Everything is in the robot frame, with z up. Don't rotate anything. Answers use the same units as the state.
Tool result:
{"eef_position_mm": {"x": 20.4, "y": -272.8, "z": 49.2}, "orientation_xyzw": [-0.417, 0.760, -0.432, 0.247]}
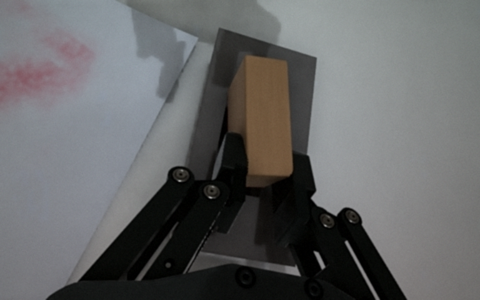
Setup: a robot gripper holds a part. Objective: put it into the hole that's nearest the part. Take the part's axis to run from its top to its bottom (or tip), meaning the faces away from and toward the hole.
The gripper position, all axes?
{"x": 20.4, "y": -272.8, "z": 49.2}
